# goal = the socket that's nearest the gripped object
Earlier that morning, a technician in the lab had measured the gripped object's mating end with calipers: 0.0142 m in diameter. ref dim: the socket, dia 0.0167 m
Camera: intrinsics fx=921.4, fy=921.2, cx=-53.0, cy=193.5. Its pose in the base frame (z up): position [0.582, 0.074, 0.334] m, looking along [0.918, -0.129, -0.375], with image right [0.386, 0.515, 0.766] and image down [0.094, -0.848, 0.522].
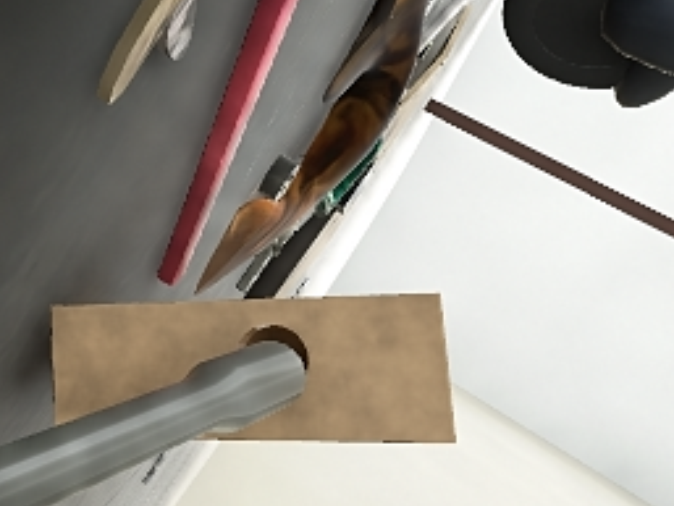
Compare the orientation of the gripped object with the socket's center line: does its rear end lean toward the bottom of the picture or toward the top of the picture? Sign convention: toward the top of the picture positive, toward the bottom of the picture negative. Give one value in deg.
-7

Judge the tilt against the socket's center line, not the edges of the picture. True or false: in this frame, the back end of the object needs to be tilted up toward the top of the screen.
True

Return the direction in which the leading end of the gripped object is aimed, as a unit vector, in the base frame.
[0.95, 0.24, 0.21]

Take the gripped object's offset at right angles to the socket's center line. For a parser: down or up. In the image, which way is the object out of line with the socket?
down

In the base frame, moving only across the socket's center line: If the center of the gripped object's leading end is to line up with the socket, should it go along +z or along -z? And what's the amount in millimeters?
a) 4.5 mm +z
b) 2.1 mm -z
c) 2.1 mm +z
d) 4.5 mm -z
b

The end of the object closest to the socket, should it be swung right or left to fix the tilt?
It should be swung left.

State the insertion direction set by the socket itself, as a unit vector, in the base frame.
[1.00, -0.06, 0.00]
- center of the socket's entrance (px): (271, 359)
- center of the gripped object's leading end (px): (272, 373)
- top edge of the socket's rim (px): (269, 323)
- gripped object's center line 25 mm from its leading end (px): (224, 393)
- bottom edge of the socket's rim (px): (273, 394)
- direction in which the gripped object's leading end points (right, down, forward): [0.65, -0.01, 0.76]

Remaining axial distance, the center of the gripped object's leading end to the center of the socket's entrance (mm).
Hard to tell from nearly end-on: roughly 2 to 27 mm. A side view would settle it.
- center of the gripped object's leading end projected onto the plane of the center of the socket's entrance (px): (275, 370)
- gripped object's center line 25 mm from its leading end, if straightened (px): (269, 378)
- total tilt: 21 deg
